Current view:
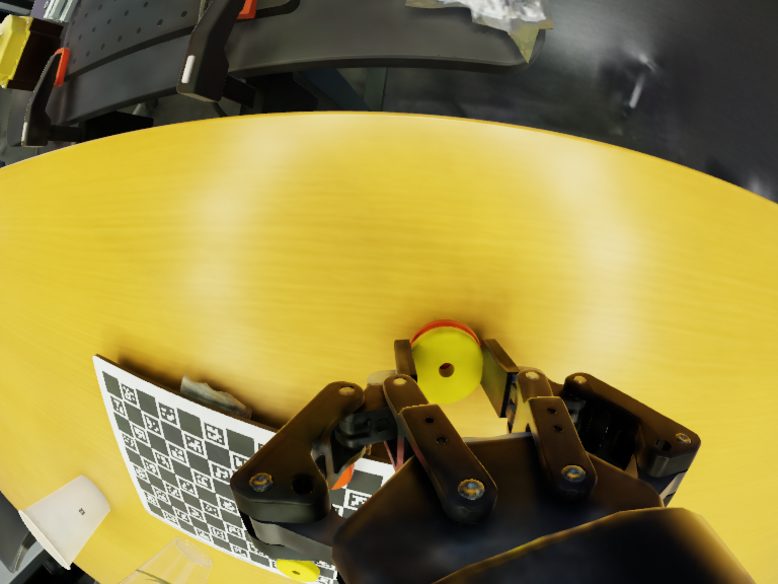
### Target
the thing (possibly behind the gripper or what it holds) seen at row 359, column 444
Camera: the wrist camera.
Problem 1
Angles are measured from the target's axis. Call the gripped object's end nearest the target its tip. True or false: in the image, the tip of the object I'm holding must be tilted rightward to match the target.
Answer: True
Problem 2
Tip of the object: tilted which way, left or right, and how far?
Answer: 10° to the left
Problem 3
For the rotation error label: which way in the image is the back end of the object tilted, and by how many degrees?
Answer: Right, 10°
